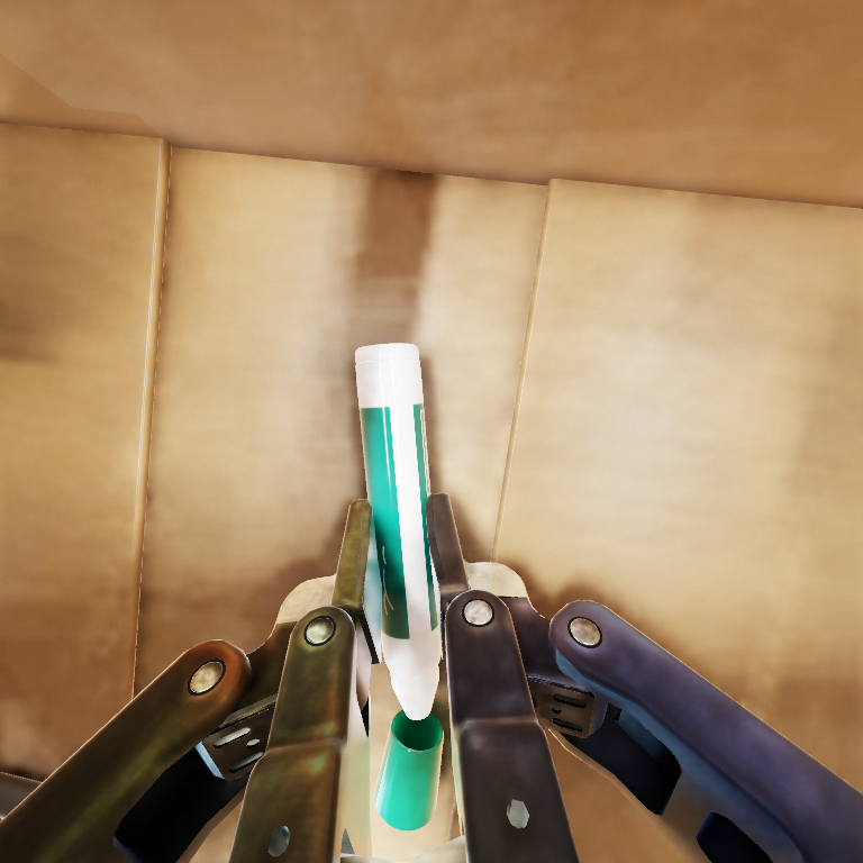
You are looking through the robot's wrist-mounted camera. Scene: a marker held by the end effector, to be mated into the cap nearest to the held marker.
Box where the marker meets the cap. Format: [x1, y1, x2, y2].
[310, 560, 580, 830]
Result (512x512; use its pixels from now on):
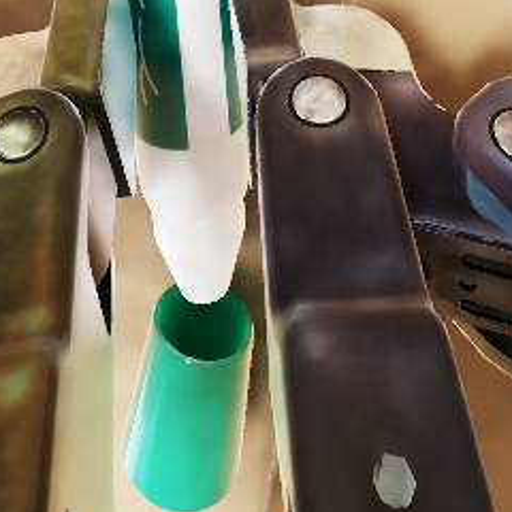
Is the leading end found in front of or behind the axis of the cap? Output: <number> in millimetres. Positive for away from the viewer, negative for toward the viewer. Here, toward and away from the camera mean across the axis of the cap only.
1.5
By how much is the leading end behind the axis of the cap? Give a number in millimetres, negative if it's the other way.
1.5
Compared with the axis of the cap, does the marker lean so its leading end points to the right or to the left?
Right
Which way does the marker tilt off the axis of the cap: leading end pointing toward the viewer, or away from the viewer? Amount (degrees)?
2° away
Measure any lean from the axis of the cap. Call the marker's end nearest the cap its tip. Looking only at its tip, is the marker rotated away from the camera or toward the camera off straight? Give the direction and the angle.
Away from the camera, 2°
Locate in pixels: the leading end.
(204, 282)
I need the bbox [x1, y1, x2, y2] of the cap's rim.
[157, 282, 249, 361]
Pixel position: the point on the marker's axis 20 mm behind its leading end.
(194, 166)
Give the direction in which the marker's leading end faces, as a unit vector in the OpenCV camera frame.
[0.08, 0.99, 0.10]
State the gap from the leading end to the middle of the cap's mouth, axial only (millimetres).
4.8
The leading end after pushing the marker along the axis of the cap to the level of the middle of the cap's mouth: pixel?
(200, 310)
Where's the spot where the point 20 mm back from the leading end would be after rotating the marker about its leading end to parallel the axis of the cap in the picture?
(224, 166)
